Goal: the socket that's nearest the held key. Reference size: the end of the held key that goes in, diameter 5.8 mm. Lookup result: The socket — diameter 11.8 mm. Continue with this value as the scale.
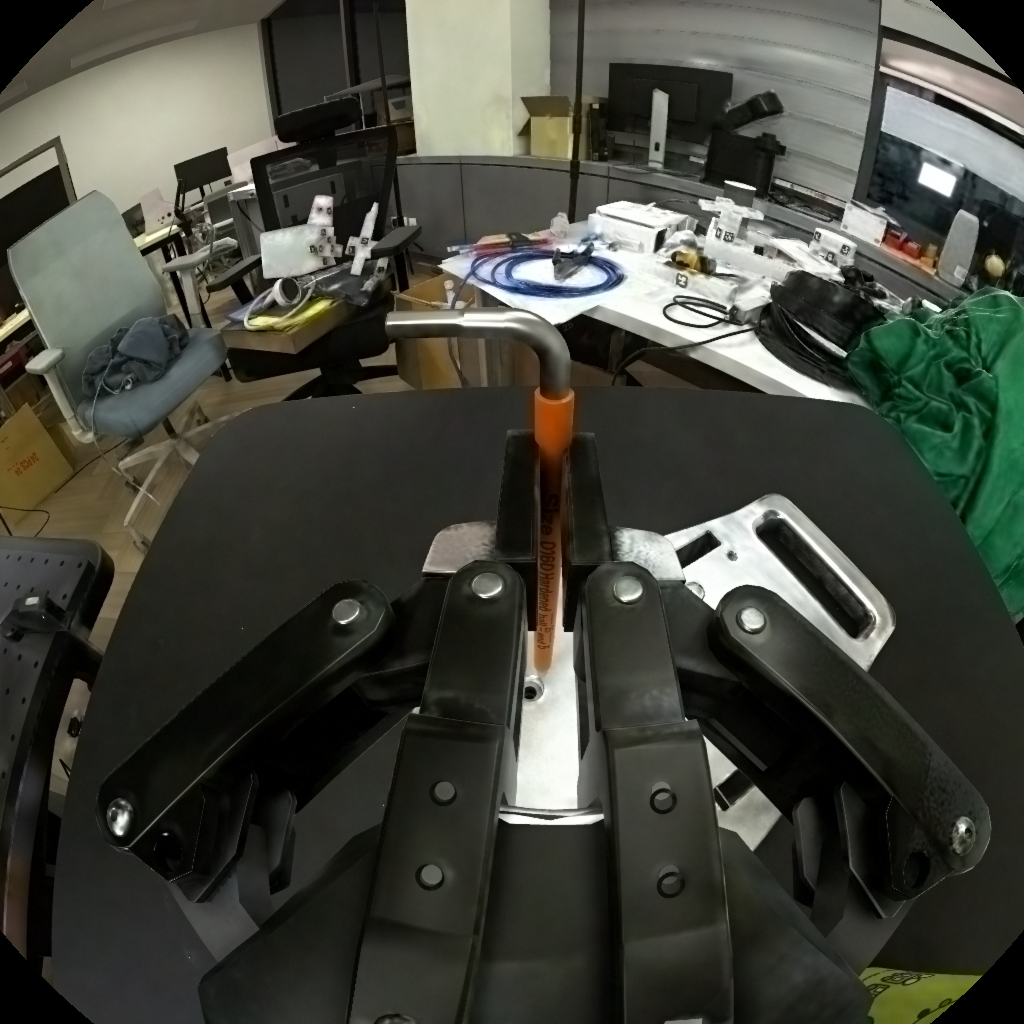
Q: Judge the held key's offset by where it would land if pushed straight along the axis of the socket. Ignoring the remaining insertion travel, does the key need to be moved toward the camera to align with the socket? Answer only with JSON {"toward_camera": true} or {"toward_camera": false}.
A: {"toward_camera": true}
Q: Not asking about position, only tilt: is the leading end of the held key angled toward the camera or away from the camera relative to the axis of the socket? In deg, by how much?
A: Toward, 1°
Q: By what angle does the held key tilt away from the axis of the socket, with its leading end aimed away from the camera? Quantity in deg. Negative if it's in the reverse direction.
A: -1
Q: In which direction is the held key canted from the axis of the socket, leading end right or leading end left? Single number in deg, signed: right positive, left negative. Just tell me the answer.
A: +1
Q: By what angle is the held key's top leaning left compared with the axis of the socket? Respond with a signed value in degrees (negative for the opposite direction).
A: +1
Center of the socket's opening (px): [530, 688]
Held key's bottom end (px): [541, 673]
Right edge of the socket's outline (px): [543, 689]
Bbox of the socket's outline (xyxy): [516, 676, 543, 700]
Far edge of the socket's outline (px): [531, 676]
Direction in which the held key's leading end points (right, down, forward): [0.04, 0.66, 0.75]
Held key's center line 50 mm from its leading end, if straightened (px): [547, 622]
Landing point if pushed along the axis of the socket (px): [541, 679]
